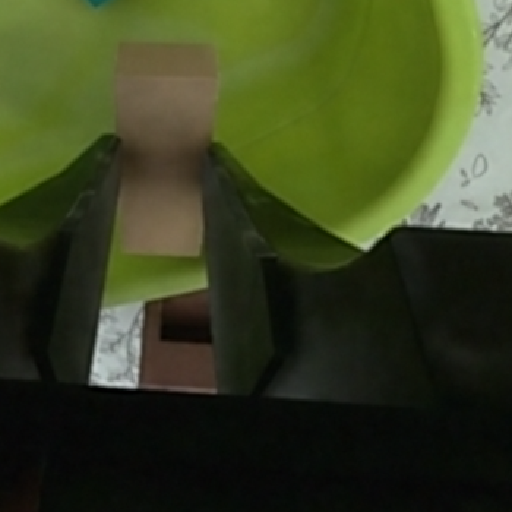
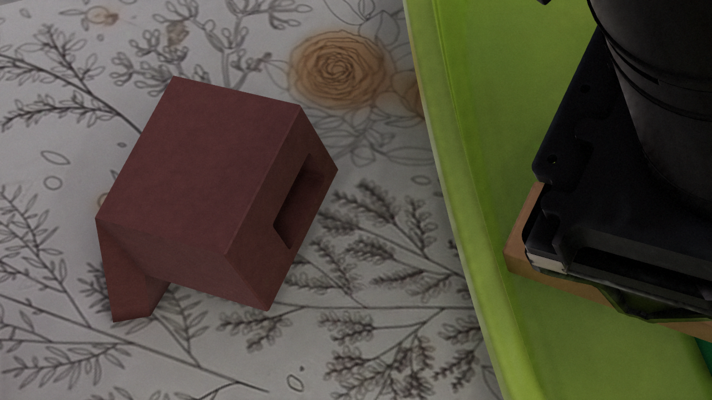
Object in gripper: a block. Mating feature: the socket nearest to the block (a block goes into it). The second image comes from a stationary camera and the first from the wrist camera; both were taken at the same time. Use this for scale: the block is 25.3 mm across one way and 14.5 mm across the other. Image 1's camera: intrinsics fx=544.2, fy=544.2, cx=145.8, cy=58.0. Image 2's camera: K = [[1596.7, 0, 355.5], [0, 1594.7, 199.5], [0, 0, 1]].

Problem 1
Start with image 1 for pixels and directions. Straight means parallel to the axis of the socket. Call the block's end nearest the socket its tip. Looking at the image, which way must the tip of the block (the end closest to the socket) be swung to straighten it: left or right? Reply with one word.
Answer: right
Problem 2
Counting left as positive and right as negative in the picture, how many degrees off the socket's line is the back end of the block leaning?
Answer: -2°
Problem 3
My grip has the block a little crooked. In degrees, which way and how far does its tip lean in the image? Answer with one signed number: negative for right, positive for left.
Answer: 2°
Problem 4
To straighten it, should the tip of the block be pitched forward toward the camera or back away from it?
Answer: The tip should be pitched back away from the camera.
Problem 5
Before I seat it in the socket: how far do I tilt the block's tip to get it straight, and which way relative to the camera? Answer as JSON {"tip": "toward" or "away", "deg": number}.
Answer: {"tip": "away", "deg": 7}
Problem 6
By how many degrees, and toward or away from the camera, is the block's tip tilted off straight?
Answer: 7 degrees, toward the camera.
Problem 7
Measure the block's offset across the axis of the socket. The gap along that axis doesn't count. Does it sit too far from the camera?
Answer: Yes.
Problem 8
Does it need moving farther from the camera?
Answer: No.
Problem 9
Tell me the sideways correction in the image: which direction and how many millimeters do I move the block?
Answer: Right, 11 mm
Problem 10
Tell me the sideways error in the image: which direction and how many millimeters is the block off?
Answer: Left, 11 mm
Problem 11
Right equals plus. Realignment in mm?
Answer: 11 mm
